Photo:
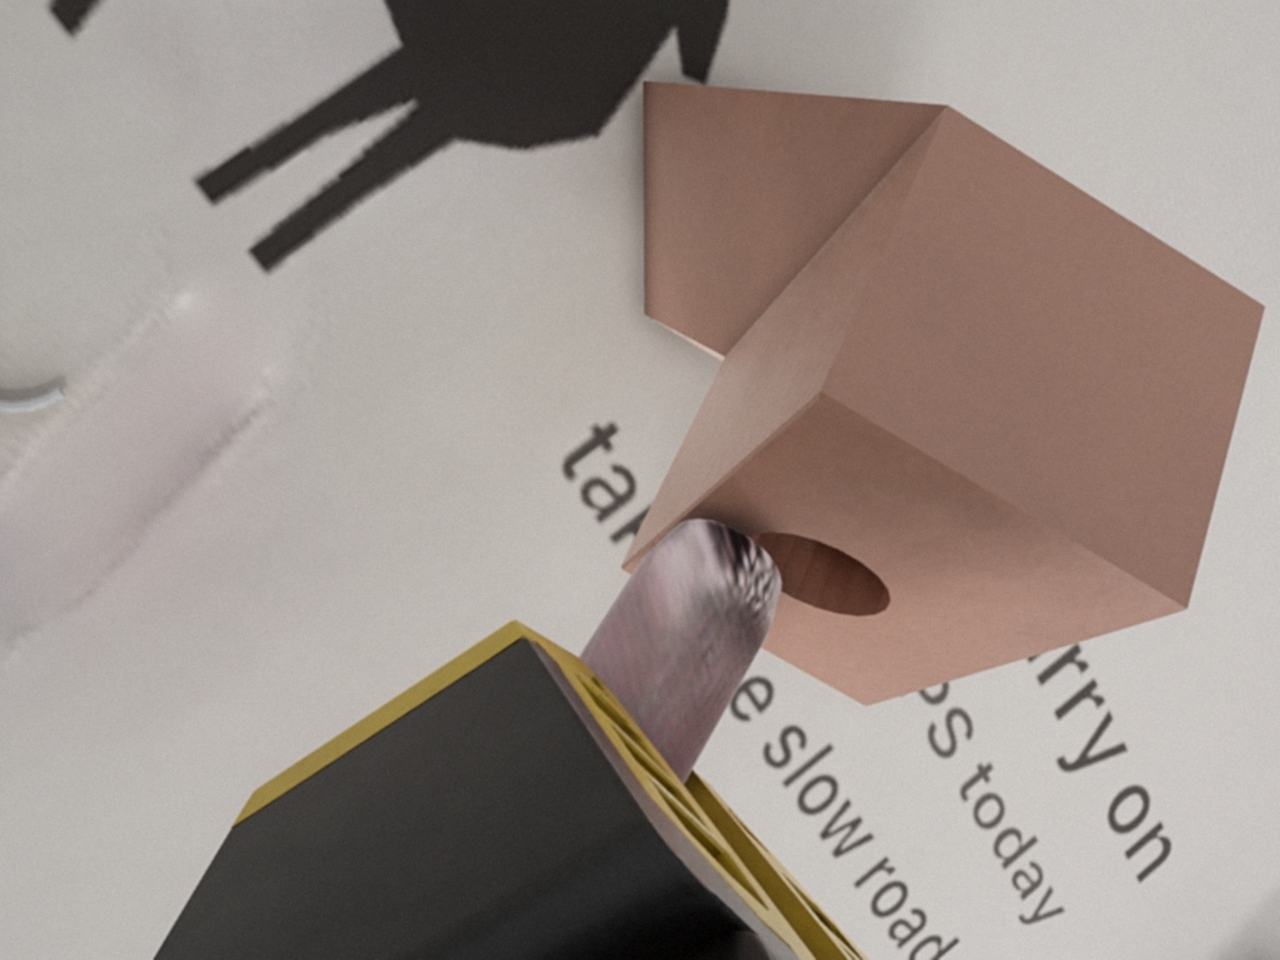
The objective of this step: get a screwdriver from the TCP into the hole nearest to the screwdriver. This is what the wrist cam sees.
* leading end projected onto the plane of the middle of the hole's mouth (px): x=735, y=544
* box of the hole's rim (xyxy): [743, 532, 890, 615]

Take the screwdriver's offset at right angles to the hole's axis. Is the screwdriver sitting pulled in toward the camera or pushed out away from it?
Pushed out away from the camera, 1 mm.

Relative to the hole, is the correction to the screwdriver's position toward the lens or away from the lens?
Toward the lens
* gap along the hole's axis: 1 mm
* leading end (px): x=732, y=549
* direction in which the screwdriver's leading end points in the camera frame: [0.49, -0.73, 0.47]
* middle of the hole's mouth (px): x=815, y=575

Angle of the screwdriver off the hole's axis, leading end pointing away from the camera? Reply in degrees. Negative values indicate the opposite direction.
5
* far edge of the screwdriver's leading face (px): x=723, y=574
